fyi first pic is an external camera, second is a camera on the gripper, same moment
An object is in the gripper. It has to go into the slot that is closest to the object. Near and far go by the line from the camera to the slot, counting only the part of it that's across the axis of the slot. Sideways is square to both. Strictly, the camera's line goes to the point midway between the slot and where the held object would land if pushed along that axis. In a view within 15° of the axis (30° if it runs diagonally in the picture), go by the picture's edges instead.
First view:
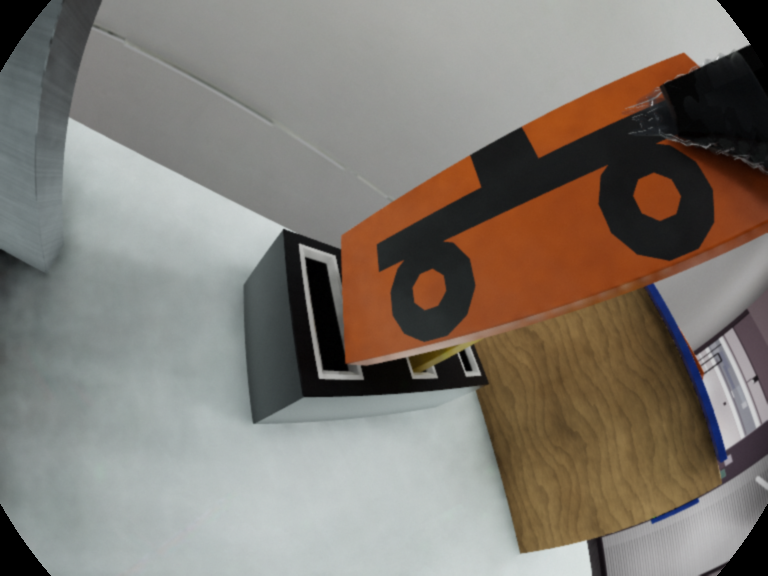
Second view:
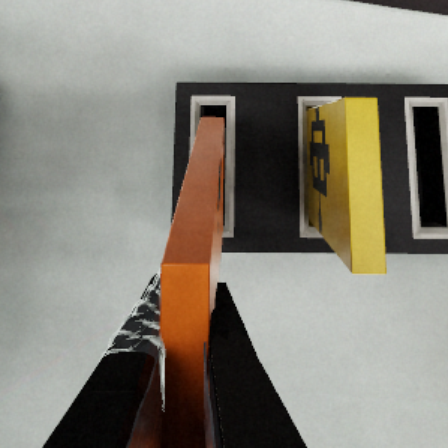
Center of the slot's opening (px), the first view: [327, 307]
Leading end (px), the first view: [352, 297]
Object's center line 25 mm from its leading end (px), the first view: [434, 260]
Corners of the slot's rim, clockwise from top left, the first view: [304, 249], [332, 258], [357, 373], [323, 371]
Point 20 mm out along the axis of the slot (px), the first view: [376, 265]
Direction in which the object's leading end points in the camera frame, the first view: [-0.72, 0.31, 0.62]
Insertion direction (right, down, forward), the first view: [-0.67, 0.53, 0.52]
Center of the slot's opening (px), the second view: [211, 164]
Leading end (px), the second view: [211, 175]
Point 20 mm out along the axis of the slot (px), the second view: [208, 168]
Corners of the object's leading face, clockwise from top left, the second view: [200, 116], [224, 116], [222, 234], [198, 234]
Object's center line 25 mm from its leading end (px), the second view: [207, 207]
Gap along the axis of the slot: 9.6 mm
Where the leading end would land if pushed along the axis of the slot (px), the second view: [212, 173]
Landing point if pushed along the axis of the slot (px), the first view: [330, 315]
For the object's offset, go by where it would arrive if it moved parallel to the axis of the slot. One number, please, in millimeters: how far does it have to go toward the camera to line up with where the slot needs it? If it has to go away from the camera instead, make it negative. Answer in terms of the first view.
-1.4 mm
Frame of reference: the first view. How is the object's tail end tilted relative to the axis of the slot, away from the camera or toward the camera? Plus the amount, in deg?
9 degrees toward
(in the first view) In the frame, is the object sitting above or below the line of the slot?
Below
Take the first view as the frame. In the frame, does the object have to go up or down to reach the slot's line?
It has to go up in the frame.
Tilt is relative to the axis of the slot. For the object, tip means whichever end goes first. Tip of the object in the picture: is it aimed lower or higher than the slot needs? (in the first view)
higher
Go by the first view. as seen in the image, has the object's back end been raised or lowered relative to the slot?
it's been lowered.
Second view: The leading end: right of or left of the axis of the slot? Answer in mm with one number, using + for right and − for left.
+0.3
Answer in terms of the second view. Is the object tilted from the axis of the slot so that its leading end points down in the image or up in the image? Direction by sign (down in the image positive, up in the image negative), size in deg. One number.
-14
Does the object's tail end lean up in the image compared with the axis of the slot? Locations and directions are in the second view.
No
